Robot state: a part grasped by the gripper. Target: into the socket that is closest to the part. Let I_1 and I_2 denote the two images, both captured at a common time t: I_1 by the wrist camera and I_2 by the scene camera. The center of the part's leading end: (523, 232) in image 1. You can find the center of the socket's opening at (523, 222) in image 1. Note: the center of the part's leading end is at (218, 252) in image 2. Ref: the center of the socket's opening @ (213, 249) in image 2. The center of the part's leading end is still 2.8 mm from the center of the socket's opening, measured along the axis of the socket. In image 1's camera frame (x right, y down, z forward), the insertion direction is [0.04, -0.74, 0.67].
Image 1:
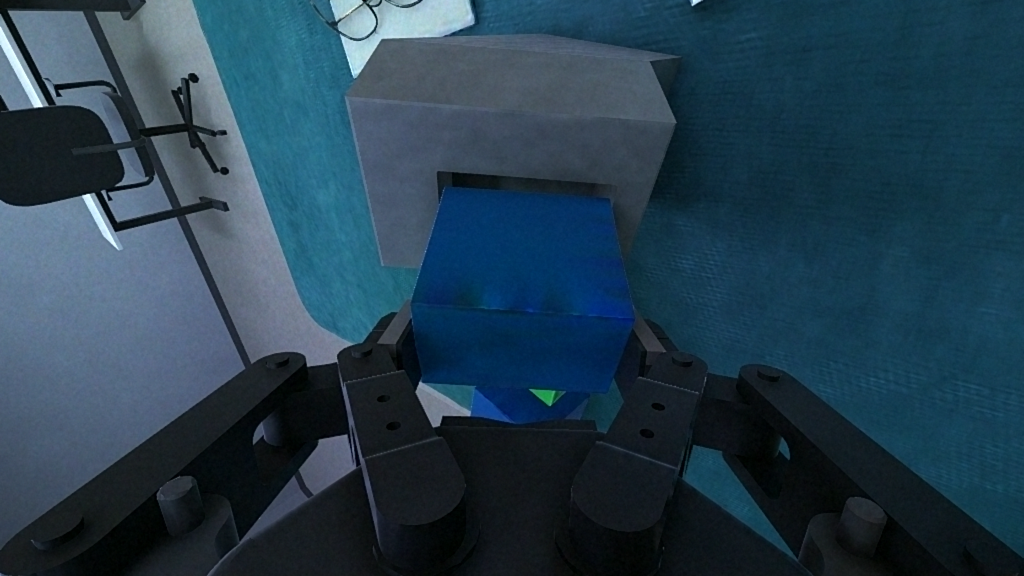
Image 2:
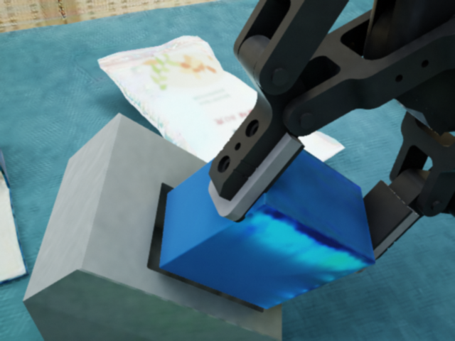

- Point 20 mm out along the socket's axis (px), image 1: (522, 256)
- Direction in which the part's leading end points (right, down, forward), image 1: [0.03, -0.69, 0.72]
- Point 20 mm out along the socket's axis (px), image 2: (242, 235)
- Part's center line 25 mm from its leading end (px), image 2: (255, 232)
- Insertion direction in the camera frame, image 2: [-0.66, 0.40, 0.64]
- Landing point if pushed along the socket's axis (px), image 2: (214, 254)
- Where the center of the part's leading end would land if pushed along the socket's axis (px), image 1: (524, 227)
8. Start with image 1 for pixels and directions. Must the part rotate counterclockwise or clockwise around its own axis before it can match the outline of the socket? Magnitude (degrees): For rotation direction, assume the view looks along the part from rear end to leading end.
Clockwise, 0.5°
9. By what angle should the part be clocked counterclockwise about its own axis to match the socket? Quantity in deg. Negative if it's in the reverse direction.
-0.5
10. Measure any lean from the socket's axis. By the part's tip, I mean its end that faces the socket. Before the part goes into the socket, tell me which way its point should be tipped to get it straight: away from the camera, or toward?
Toward
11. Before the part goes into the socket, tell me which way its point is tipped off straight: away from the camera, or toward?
Away
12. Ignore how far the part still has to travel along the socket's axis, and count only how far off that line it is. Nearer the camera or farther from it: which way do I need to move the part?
Nearer the camera.
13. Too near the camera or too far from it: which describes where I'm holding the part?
Too far from it.
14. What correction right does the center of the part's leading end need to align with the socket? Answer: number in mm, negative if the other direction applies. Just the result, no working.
-0.3
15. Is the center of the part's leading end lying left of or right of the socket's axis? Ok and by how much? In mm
Right, 0.3 mm
